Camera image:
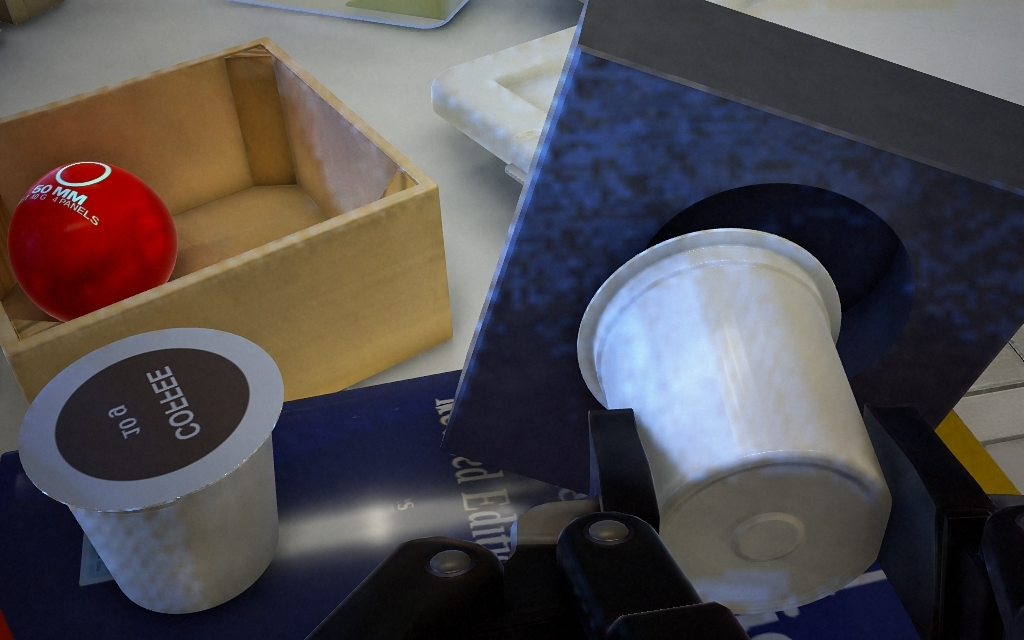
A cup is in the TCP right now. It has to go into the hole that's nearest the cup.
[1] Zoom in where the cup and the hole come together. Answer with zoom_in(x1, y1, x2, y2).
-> zoom_in(414, 30, 1024, 640)
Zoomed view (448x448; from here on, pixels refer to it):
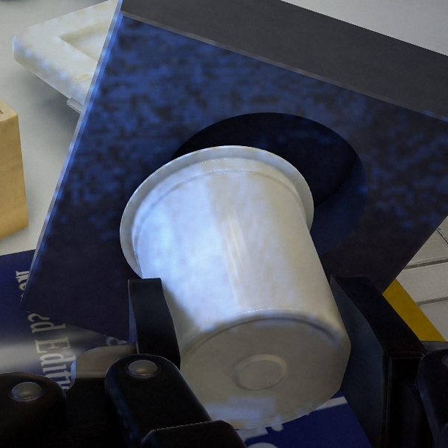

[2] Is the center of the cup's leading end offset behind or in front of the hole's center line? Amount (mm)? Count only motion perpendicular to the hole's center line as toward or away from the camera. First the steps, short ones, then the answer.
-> Leading end at (215, 226), hole at (260, 197)
Gap along the axis ≈ 5.1 mm
Pushed straight in, it lands at (216, 212)
Its miss has a component of 15.0 px away from the viewer
Scale that way ≈ 3.07 px/mm
Offset = 15.0 / 3.07 = 4.9 mm
Answer: 4.9 mm behind

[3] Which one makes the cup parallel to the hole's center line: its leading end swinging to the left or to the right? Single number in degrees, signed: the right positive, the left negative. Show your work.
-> Leading end at (215, 226)
30 mm back along its center line: (241, 315)
If it were straight, that would be at (212, 317)
The difference has a component of 29.0 px to the right
At about 4.67 px/mm, that's 29.0 / 4.67 = 6.2 mm
Its back end leans asin(6.2 / 30) = 12° that way, so its leading end points to the left
Answer: 12

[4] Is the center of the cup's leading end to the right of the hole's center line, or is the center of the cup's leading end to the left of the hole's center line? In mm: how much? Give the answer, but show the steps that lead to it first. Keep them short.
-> Leading end at (215, 226), hole at (260, 197)
Gap along the axis ≈ 5.1 mm
Pushed straight in, it lands at (216, 212)
Its miss has a component of 44.5 px to the left
Scale that way ≈ 4.11 px/mm
Offset = 44.5 / 4.11 = 10.8 mm
Answer: 10.8 mm left

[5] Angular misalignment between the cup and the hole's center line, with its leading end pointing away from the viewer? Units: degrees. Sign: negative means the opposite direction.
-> 0
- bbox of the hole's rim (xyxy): [160, 113, 367, 269]
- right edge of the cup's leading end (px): (314, 213)
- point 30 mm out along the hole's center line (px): (263, 285)
